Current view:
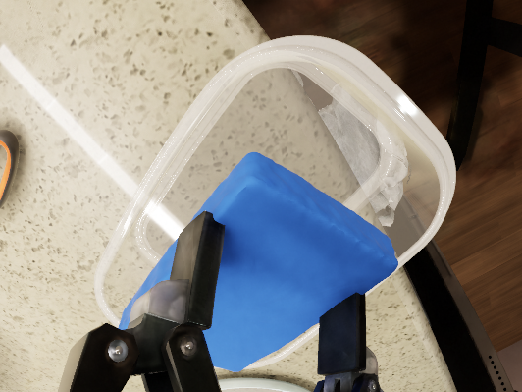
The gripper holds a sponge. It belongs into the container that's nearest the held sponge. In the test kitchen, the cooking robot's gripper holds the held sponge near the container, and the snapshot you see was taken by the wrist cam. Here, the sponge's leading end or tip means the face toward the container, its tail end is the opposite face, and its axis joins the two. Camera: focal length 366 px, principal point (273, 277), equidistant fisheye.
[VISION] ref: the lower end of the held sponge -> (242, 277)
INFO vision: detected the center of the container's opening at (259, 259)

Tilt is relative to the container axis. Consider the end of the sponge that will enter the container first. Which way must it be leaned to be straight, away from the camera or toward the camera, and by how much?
Away from the camera, 8°
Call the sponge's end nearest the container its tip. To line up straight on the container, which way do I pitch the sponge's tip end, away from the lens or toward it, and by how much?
Away from the lens, 8°
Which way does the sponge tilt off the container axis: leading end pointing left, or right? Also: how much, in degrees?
1 deg left
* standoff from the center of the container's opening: 12.8 mm
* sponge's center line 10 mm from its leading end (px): (242, 295)
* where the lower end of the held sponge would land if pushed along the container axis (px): (242, 259)
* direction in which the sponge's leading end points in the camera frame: [-0.08, -0.77, 0.63]
